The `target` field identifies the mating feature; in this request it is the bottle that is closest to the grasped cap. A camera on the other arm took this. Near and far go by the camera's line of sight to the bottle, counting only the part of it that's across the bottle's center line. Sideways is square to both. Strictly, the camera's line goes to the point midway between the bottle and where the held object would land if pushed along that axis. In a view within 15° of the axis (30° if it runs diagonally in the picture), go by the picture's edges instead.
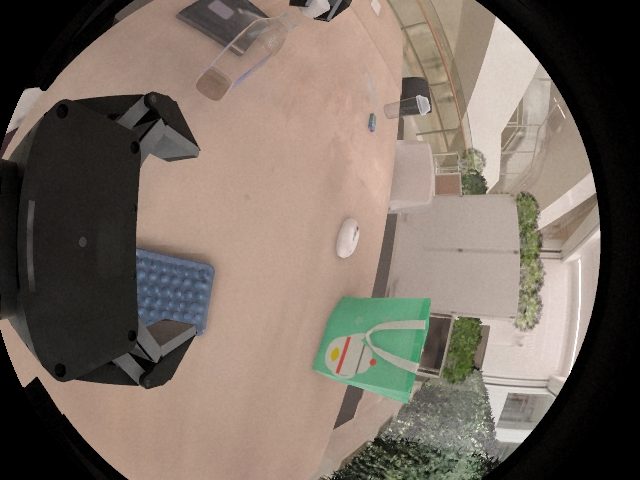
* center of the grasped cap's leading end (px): (305, 9)
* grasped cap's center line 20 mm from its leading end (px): (318, 1)
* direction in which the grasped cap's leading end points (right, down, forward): [-0.78, -0.03, 0.62]
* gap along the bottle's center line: 22.8 mm
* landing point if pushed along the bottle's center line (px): (290, 18)
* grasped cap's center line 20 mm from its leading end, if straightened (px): (318, 1)
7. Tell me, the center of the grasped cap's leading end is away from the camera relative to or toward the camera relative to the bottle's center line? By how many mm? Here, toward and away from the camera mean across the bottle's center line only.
Can't tell exactly from this view: probably between 8.0 mm toward and 4.0 mm away. I'd look again from closer, or from another side.
